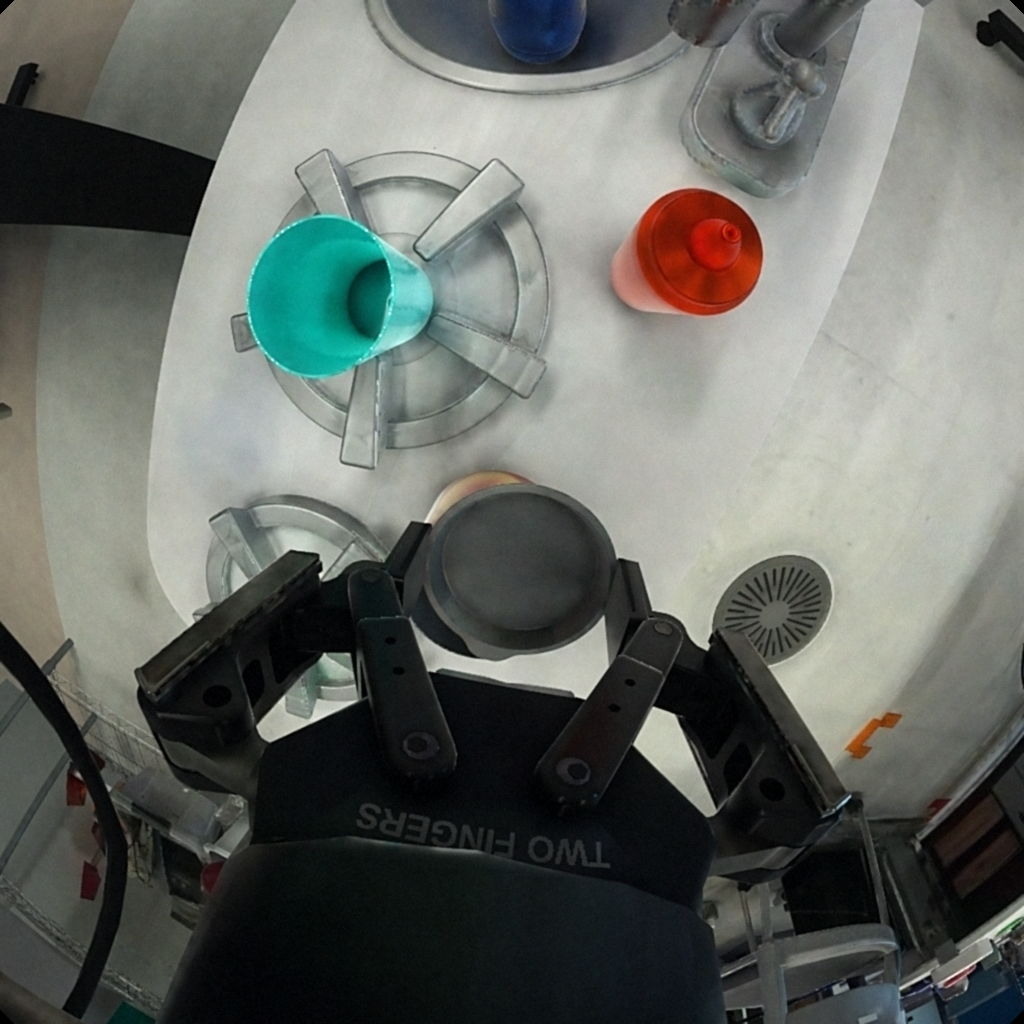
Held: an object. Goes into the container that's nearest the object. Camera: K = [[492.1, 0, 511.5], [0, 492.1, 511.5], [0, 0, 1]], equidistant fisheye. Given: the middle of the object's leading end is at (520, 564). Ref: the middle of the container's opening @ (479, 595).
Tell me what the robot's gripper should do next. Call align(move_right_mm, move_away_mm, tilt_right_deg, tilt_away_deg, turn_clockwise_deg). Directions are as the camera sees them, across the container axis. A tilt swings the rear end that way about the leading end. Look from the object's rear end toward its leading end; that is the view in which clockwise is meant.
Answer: align(-12.3, 19.5, -1, 0, 0)
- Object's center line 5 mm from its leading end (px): (519, 572)
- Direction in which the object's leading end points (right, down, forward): [0.06, -0.38, 0.92]
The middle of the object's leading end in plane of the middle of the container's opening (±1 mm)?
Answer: No
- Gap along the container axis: 6 mm
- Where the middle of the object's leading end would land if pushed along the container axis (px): (520, 557)
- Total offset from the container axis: 23 mm
